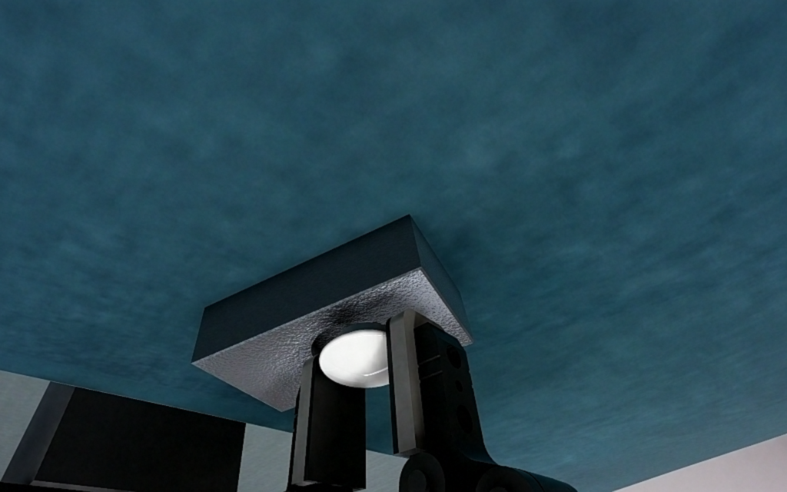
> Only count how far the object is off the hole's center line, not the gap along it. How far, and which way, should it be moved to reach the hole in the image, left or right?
3 mm left
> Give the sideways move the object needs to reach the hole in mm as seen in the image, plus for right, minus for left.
-3 mm
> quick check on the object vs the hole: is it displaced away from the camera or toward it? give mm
toward the camera, 18 mm
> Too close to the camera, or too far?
Too close.
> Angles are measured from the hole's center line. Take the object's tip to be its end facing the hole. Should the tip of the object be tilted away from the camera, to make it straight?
No
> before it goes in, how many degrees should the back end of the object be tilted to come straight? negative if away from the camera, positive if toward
-3°
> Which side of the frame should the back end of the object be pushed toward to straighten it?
Right
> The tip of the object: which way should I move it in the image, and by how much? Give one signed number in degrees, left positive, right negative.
3°
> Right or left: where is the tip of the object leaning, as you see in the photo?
right
